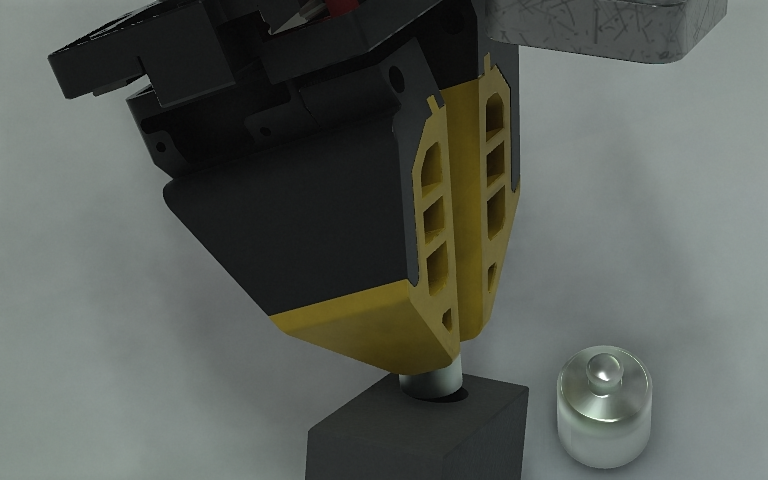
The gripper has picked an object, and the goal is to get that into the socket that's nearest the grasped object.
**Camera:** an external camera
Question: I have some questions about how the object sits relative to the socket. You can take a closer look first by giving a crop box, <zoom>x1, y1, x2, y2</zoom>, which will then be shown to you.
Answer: <zoom>380, 350, 500, 470</zoom>
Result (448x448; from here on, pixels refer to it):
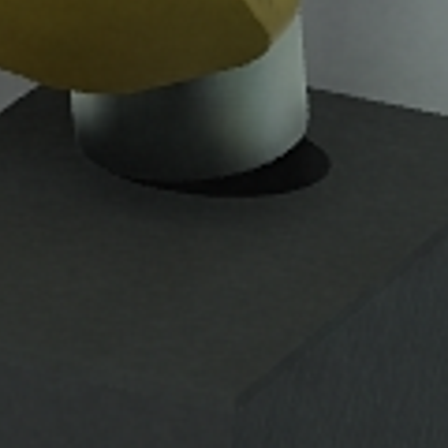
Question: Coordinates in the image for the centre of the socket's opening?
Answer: (209, 155)
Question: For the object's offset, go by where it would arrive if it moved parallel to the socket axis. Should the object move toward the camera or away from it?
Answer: away
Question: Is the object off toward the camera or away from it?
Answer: toward
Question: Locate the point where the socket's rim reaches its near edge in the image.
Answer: (206, 196)
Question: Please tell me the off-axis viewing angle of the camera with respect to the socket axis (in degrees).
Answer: 71°
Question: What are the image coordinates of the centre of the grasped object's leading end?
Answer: (192, 137)
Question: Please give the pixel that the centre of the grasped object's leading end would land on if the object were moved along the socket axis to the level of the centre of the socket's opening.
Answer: (190, 167)
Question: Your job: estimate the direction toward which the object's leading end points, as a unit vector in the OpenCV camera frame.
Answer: [0.09, 0.94, 0.34]
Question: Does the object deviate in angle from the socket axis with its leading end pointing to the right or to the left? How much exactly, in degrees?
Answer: right, 9°
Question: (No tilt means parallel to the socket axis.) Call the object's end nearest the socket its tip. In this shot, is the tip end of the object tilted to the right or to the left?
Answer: It's tilted to the right.
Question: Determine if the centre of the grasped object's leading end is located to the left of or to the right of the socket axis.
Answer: left
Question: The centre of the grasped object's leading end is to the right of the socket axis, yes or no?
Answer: no
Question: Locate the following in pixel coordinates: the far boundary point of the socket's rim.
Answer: (212, 115)
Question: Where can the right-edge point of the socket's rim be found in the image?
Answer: (331, 165)
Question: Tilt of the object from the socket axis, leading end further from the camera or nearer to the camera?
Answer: further
